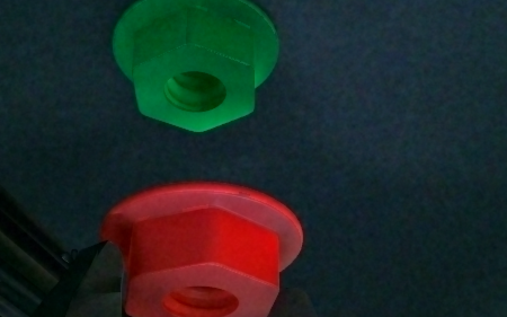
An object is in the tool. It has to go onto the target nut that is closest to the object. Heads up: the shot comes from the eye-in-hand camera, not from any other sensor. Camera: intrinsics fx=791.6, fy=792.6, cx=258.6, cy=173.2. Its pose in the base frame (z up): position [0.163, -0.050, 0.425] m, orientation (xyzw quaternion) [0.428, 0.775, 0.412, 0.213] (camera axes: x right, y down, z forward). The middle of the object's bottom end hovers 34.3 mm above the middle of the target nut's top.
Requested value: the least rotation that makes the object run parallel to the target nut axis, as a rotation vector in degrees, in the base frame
[0, 0, 0]
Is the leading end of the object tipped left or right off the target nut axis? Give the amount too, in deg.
0 degrees
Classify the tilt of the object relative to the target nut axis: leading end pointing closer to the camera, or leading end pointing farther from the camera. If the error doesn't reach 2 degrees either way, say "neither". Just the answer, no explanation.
neither
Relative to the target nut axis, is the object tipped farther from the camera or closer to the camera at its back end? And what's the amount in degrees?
0 degrees
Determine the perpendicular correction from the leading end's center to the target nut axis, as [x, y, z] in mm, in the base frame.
[3.5, -0.5, 0.0]
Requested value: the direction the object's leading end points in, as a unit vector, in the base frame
[-0.01, 0.01, -1.00]
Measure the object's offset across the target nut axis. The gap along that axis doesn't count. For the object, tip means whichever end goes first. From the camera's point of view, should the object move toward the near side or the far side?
Toward the far side.
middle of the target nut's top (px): (194, 92)
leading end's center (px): (202, 235)
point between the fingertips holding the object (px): (188, 271)
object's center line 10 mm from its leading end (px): (200, 287)
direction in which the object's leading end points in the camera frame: [-0.02, -0.82, 0.57]
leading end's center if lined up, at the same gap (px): (189, 243)
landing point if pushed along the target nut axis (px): (205, 83)
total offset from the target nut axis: 3.6 mm
